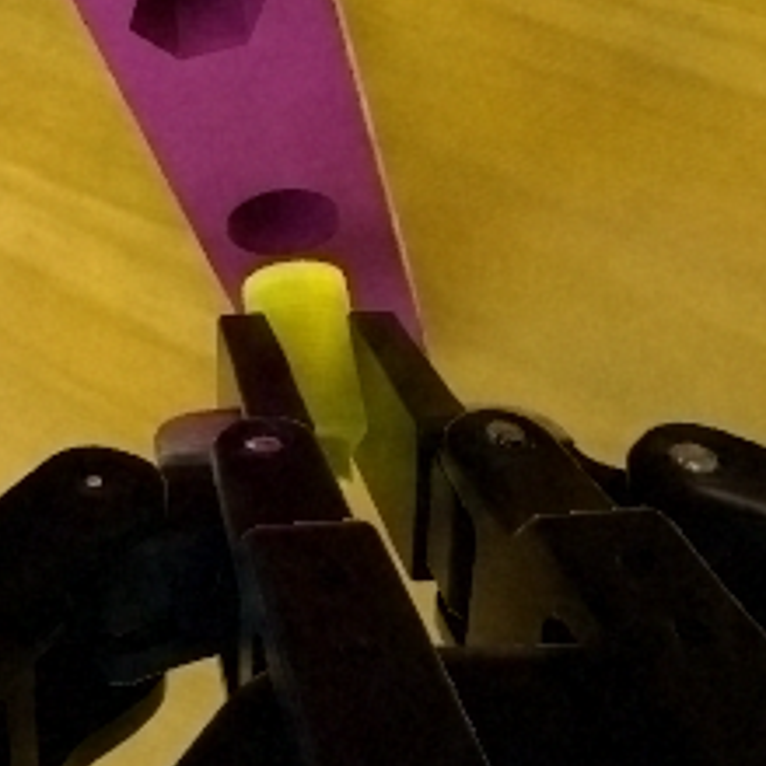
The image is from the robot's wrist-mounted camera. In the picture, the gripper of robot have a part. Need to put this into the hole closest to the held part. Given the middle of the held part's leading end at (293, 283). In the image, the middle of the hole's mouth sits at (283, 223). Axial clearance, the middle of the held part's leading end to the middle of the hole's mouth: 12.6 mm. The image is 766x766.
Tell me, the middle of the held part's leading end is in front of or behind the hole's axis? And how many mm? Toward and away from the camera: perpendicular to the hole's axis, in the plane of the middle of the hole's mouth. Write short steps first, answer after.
Leading end at (293, 283), hole at (283, 223)
Gap along the axis ≈ 12.6 mm
Pushed straight in, it lands at (284, 218)
Its miss has a component of 5.4 px toward the viewer
Scale that way ≈ 3.44 px/mm
Offset = 5.4 / 3.44 = 1.6 mm
=> 1.6 mm in front
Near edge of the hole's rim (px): (278, 189)
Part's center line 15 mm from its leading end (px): (305, 373)
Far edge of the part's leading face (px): (296, 304)
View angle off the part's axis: 65 degrees
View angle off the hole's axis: 56 degrees
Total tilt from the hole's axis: 6 degrees
